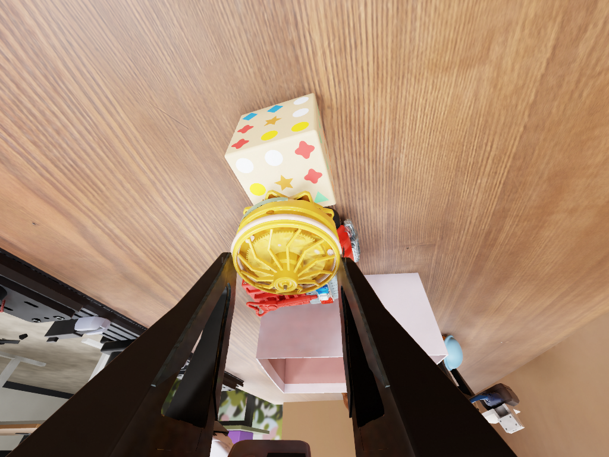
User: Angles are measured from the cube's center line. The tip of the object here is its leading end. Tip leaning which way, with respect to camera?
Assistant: Away from the camera.

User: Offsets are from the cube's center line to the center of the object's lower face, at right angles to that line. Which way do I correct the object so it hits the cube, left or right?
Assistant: left

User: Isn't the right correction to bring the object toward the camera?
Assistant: Yes

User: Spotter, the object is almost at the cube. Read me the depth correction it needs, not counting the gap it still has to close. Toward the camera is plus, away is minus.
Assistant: +10.9 mm

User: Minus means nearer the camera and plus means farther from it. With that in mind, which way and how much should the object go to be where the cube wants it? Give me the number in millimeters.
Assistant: -10.9 mm
